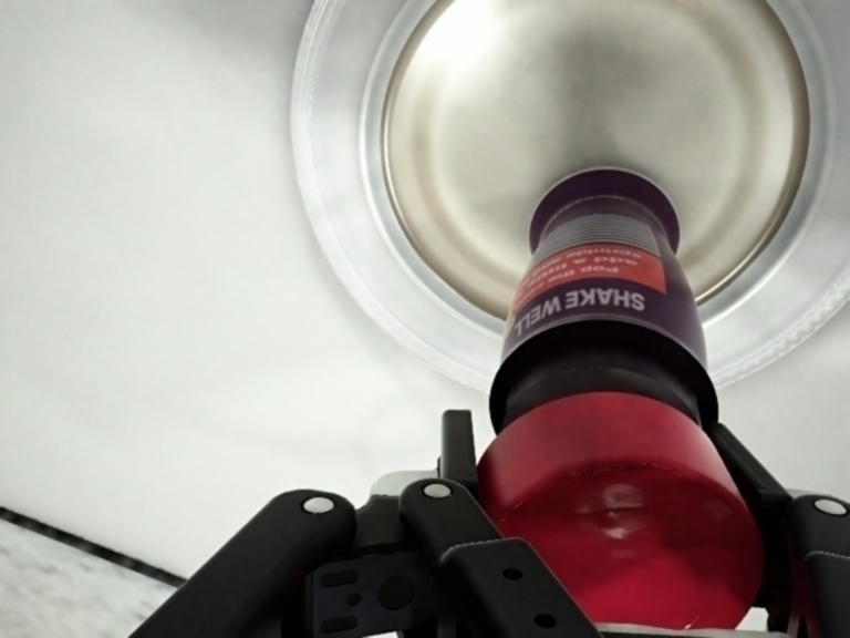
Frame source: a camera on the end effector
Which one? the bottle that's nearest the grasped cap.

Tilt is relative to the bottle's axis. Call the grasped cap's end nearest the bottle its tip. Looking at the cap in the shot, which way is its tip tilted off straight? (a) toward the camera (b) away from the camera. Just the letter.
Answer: b

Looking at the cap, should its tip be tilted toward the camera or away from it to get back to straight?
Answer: toward

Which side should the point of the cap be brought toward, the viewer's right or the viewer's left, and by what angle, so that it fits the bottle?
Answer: The viewer's right, 11°

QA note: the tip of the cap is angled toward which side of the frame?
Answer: Left

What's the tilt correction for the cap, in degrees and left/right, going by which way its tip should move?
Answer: 11° right

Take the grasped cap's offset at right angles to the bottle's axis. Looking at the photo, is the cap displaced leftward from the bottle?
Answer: Yes

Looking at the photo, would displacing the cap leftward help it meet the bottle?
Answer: No
